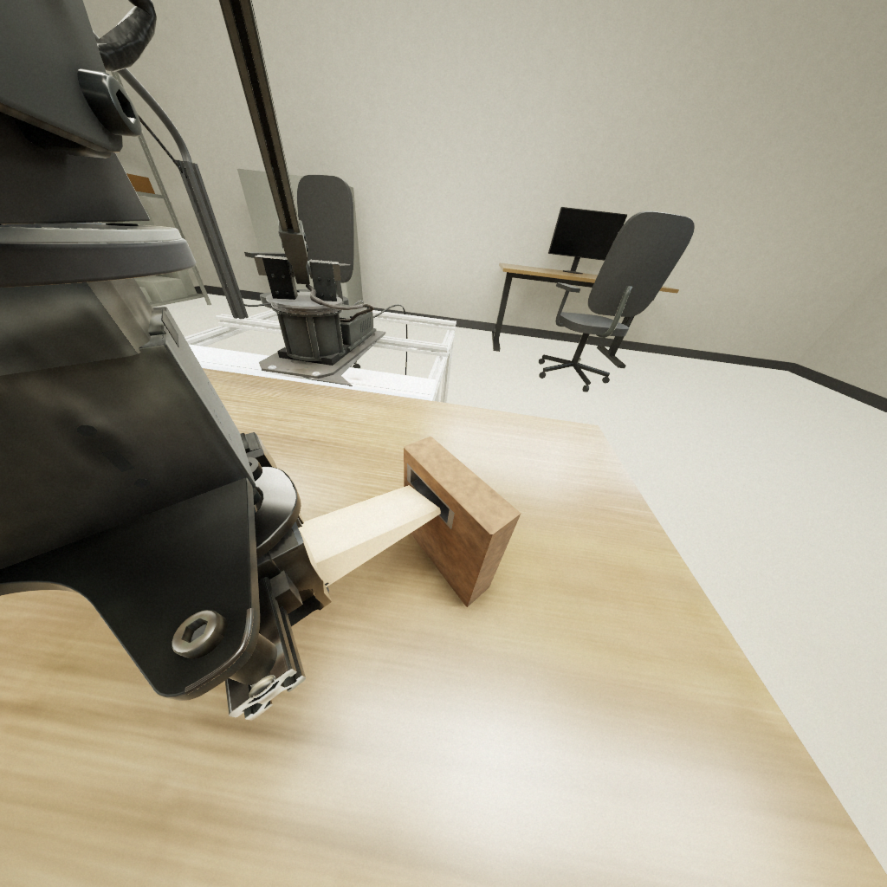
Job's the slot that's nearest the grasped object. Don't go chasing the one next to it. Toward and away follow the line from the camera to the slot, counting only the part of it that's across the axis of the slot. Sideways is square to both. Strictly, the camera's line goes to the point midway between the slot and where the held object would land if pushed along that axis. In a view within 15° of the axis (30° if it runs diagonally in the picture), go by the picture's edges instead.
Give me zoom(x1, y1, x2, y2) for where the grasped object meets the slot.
zoom(260, 410, 470, 620)
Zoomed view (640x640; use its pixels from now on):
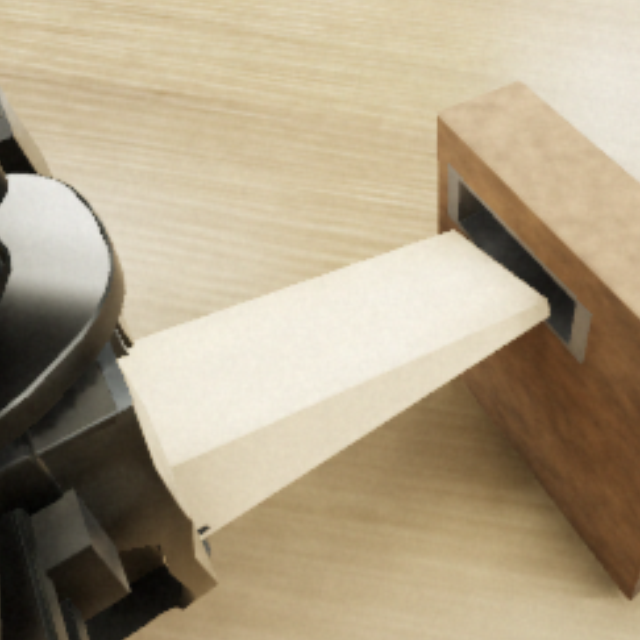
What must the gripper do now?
Swing the grasped object's rear end 2° down in the image and 2° away from the camera, pivoting on its leading end. Twist it 15° clockwise, as seen from its rear end. Move the grasped object 5 mm towards the camera. Then push it straight in.
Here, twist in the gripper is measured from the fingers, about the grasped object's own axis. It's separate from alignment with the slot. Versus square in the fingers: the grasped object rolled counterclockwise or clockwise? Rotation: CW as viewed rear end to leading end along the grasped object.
counterclockwise
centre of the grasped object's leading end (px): [500, 268]
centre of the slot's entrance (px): [511, 258]
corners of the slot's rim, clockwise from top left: [459, 178], [576, 302], [569, 345], [458, 222]
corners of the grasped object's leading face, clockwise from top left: [457, 226], [549, 297], [550, 316], [458, 244]
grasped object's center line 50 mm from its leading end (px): [214, 406]
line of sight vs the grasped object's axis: 64°
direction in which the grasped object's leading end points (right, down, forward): [0.78, -0.28, 0.56]
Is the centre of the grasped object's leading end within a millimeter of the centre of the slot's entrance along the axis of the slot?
yes
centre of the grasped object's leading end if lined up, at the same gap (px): [508, 259]
